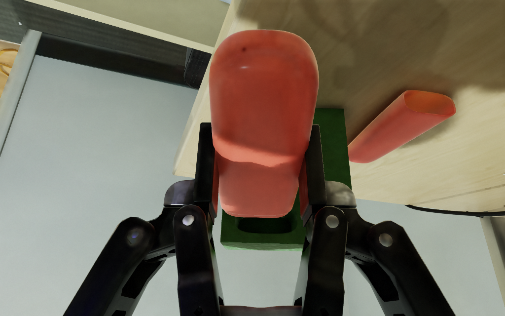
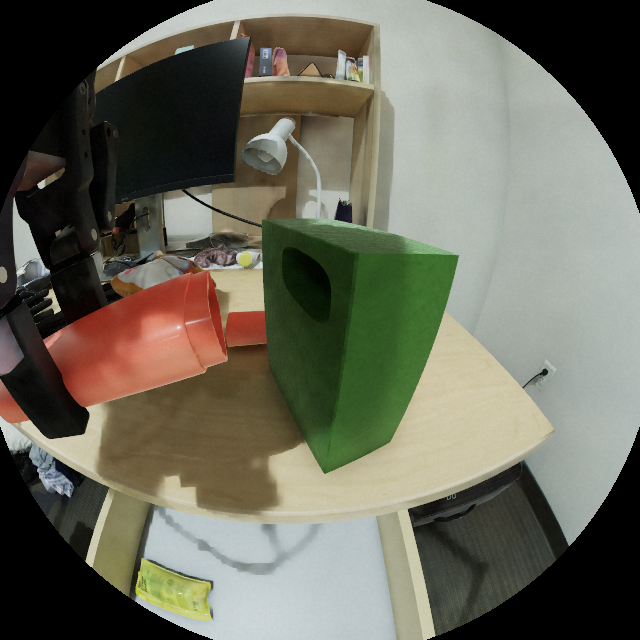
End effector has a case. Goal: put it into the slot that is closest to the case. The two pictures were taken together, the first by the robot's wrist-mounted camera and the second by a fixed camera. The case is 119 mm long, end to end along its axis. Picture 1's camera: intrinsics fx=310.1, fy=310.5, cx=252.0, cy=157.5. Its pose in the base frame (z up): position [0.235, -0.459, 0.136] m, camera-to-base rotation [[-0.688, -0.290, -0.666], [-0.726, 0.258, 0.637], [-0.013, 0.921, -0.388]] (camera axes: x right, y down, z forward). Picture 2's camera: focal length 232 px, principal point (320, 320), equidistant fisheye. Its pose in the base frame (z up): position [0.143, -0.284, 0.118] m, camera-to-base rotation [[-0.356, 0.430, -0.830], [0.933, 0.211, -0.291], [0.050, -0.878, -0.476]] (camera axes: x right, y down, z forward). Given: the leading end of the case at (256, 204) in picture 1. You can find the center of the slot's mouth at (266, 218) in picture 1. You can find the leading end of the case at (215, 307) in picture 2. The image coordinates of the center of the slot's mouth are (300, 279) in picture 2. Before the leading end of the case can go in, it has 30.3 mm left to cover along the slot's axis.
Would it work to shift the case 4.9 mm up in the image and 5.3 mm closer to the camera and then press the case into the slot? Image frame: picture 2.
Not yet. That move goes the wrong way. Swing the case's back end 8 deg up in the image and 5 deg closer to the camera, pivoting on its leading end. Move the case 4.9 mm up in the image and 5.3 mm farther from the camera. Then guide it straight in.
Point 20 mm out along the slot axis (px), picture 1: (267, 212)
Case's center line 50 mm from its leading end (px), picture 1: (258, 161)
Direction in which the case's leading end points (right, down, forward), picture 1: [-0.01, 0.53, 0.85]
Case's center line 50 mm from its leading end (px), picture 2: (88, 354)
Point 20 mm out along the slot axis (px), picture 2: (244, 287)
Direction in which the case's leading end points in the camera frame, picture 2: [0.90, -0.30, 0.32]
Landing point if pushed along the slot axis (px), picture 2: (308, 293)
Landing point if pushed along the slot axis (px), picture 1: (256, 214)
